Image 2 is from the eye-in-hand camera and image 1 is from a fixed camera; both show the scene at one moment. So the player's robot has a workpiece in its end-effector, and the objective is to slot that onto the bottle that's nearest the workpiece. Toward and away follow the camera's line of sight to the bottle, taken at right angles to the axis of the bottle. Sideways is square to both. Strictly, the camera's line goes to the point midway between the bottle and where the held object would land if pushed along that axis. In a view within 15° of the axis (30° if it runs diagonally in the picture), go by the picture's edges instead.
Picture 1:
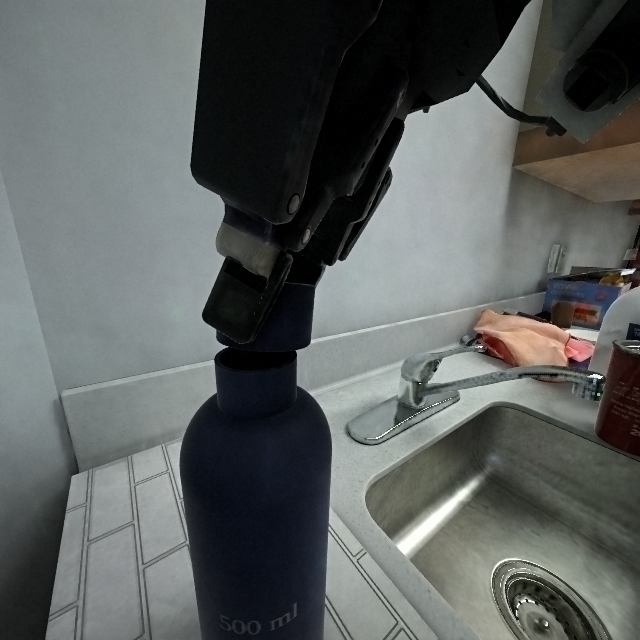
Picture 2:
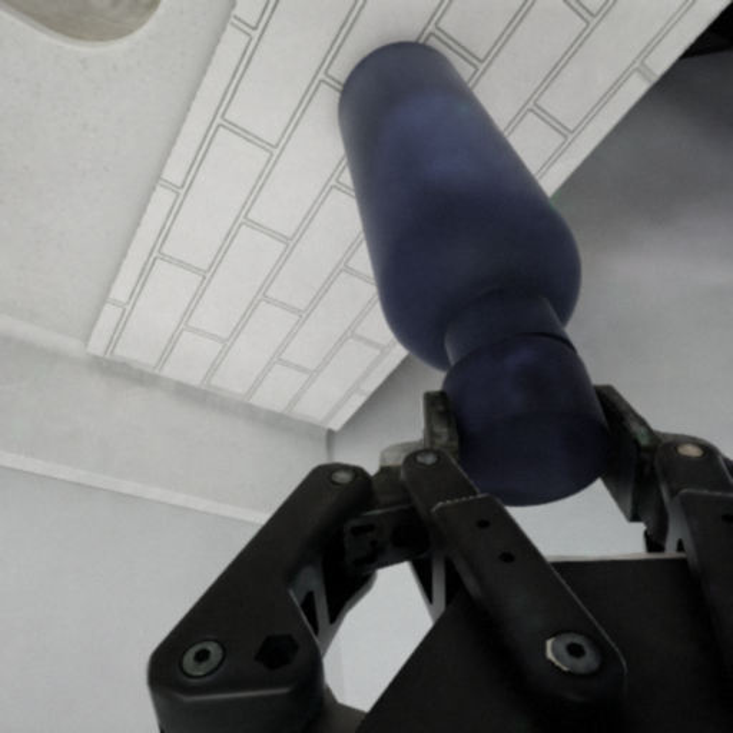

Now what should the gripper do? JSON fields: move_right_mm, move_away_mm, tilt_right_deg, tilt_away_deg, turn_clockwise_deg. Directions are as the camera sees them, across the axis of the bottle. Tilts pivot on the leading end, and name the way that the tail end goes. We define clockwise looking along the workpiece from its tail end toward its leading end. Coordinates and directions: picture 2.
{"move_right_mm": 3.1, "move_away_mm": 3.5, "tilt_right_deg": 7, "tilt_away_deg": 4, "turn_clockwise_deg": 0}
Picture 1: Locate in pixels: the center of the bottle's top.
(256, 354)
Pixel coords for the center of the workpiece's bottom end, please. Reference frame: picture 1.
(264, 340)
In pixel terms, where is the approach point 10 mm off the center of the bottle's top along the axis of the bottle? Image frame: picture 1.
(256, 333)
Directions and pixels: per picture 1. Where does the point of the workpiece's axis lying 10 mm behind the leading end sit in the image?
(266, 319)
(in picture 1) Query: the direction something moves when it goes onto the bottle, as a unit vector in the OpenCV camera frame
[-0.03, 0.96, 0.26]
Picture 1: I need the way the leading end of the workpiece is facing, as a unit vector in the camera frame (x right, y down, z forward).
[-0.09, 0.99, 0.13]
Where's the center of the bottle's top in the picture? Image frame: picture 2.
(519, 377)
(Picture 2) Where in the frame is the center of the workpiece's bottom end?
(512, 388)
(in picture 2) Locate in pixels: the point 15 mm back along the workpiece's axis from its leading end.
(521, 427)
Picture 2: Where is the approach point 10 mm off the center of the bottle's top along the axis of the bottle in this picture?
(530, 401)
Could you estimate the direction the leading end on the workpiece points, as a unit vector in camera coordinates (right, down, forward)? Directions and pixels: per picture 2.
[0.02, -0.69, 0.72]
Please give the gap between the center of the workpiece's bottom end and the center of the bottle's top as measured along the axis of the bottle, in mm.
6
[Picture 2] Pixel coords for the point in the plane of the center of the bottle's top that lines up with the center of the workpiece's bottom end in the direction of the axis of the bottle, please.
(506, 374)
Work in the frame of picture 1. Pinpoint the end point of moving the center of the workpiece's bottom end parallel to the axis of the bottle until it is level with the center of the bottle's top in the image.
(265, 352)
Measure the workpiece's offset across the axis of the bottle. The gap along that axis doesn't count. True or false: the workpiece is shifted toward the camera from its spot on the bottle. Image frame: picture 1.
False
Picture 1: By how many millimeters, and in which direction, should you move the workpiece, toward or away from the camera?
3 mm toward the camera
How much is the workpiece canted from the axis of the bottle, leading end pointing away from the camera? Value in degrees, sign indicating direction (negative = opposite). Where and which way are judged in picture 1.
-7
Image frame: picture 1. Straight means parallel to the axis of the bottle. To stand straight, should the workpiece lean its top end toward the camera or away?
toward
